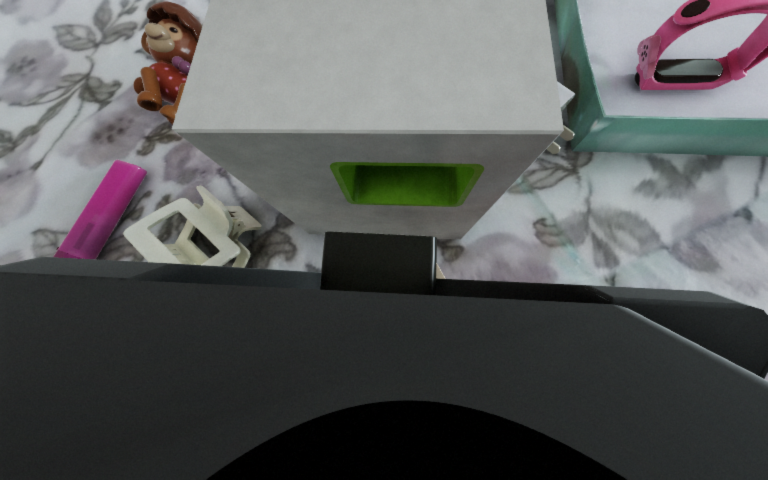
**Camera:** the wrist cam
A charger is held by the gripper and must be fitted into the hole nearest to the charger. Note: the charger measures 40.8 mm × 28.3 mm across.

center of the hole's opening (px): (404, 188)
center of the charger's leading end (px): (381, 238)
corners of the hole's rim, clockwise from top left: (336, 164), (477, 166), (455, 205), (353, 202)
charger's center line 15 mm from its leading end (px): (379, 276)
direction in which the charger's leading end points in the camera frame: [0.05, -0.99, 0.14]
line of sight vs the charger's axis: 81.5 deg
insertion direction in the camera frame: [0.05, -0.97, 0.24]
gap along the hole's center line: 14.9 mm
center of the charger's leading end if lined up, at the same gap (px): (403, 228)
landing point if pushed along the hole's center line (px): (383, 204)
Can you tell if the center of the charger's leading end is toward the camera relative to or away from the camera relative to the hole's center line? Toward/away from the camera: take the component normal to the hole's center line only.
away
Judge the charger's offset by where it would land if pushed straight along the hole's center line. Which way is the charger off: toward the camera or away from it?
Away from the camera, 16.5 mm.
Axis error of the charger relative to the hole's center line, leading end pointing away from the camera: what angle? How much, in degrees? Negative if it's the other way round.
-5.8
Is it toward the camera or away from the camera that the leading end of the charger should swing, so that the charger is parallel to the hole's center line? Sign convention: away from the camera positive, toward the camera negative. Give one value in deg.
5.8
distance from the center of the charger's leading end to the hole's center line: 18.3 mm
